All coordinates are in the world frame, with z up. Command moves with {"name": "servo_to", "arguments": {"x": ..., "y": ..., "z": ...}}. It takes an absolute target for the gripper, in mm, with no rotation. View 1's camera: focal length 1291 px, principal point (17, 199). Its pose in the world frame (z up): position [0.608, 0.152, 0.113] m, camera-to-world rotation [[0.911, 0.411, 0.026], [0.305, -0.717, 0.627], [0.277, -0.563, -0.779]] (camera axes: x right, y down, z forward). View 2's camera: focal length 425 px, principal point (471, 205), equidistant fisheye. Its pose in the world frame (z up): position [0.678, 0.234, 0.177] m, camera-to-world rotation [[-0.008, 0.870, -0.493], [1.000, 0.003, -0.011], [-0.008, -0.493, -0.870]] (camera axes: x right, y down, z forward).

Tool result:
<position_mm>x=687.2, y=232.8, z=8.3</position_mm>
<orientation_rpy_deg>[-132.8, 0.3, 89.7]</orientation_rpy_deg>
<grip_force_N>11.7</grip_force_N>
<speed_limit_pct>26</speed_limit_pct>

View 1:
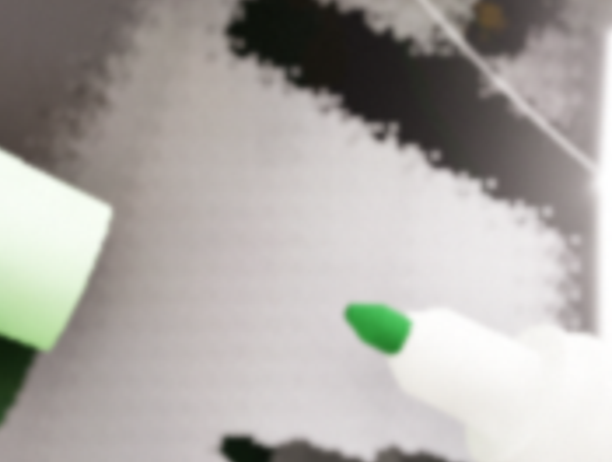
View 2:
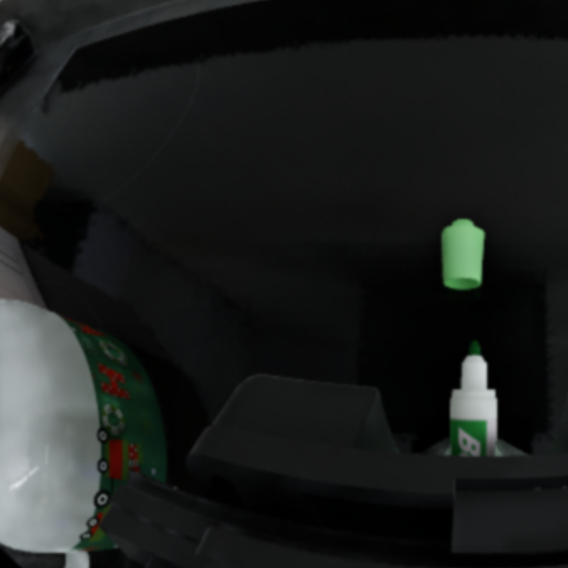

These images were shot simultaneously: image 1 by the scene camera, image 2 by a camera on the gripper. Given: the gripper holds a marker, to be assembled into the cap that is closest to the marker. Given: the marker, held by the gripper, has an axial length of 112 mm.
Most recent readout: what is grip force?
11.7 N
